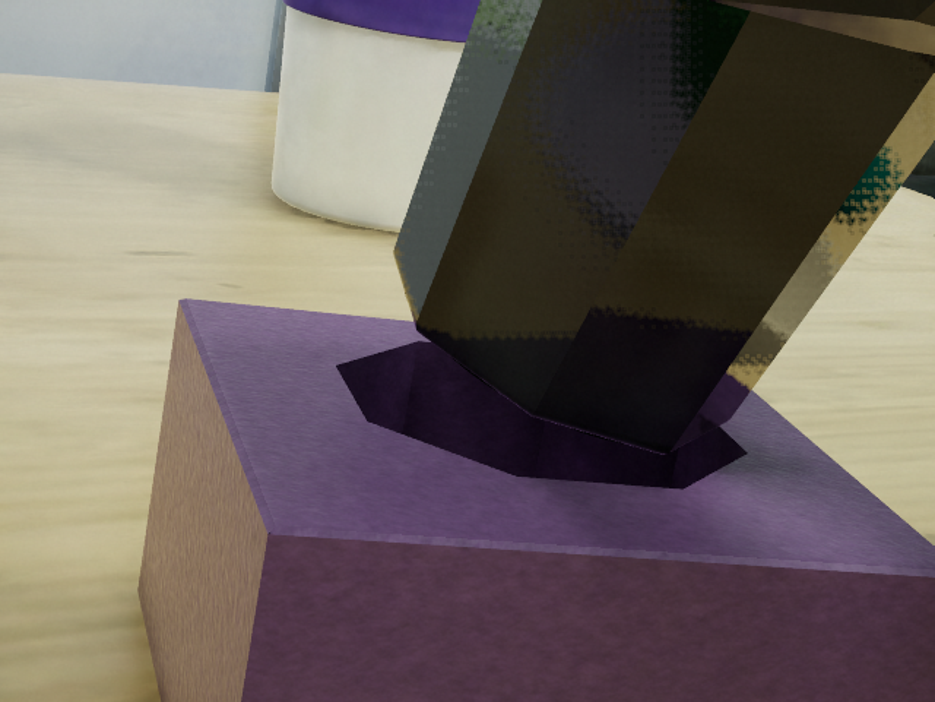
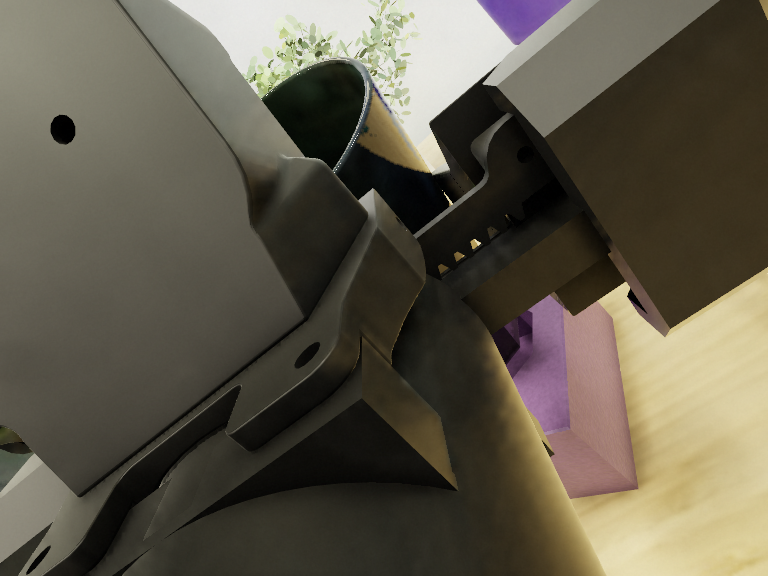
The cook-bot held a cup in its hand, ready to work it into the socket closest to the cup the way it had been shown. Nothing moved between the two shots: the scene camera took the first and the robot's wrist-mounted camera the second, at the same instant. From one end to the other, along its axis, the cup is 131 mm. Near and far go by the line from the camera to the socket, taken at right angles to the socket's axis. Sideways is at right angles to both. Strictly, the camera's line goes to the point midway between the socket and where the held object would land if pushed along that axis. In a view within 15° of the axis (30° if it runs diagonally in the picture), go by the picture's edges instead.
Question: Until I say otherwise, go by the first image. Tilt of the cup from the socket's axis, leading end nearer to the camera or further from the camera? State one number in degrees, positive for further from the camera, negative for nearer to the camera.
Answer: 8.5
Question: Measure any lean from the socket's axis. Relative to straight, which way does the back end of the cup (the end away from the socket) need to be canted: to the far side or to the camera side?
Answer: Far side
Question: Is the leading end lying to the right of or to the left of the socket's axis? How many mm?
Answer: 1 mm right
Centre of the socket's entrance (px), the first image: (539, 409)
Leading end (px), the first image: (557, 344)
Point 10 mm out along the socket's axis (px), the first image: (553, 343)
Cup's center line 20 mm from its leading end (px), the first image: (619, 227)
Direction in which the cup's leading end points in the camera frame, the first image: [-0.41, 0.81, 0.41]
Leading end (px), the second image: (468, 340)
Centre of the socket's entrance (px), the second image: (480, 352)
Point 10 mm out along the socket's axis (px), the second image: (467, 340)
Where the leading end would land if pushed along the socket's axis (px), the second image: (481, 351)
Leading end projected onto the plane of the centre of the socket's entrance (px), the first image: (543, 409)
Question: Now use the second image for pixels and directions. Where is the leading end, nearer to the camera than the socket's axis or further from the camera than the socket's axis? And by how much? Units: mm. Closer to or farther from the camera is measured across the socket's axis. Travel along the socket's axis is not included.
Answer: 0 mm
